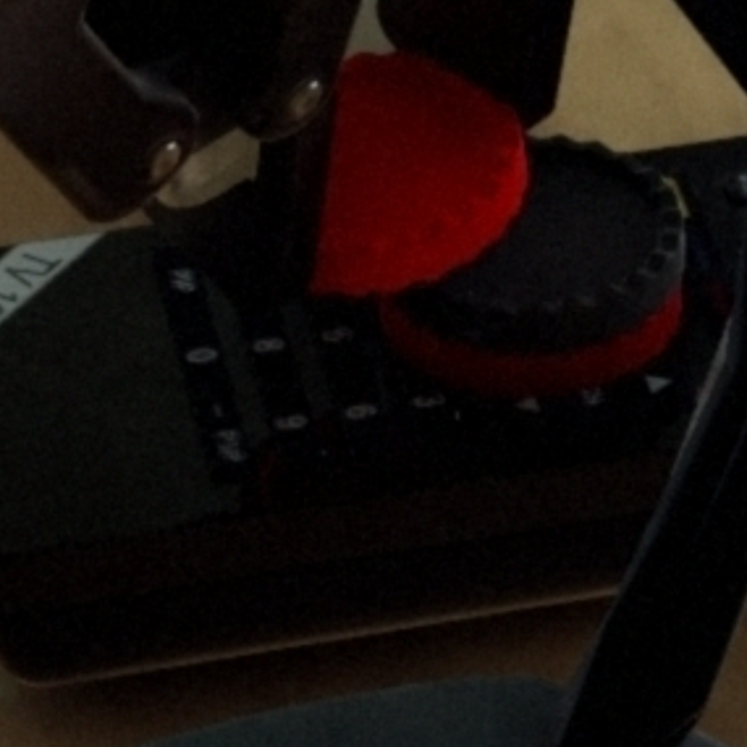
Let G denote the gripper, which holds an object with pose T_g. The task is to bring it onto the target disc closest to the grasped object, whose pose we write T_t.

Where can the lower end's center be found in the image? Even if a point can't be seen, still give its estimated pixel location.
(374, 194)
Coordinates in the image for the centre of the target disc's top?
(531, 218)
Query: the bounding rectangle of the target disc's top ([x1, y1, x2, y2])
[381, 131, 684, 309]
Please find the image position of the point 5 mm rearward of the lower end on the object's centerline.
(366, 158)
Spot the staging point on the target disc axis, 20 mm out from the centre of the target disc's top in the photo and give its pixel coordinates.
(526, 65)
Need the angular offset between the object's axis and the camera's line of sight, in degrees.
50
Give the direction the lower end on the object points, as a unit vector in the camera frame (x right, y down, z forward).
[0.14, 0.75, 0.64]
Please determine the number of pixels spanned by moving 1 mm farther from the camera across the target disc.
5.5
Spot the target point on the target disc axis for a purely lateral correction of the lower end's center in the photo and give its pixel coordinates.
(529, 159)
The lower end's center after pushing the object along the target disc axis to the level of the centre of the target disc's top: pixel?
(377, 253)
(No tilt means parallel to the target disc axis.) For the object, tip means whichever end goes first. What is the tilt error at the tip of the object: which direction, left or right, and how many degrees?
Right, 7°
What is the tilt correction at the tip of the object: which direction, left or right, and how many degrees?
Left, 7°
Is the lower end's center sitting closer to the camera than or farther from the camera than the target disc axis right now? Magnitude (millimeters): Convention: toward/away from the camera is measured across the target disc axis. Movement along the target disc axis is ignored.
5.2 mm closer
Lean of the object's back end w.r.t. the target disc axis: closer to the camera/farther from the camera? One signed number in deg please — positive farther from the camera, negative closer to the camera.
-5
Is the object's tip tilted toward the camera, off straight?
No.
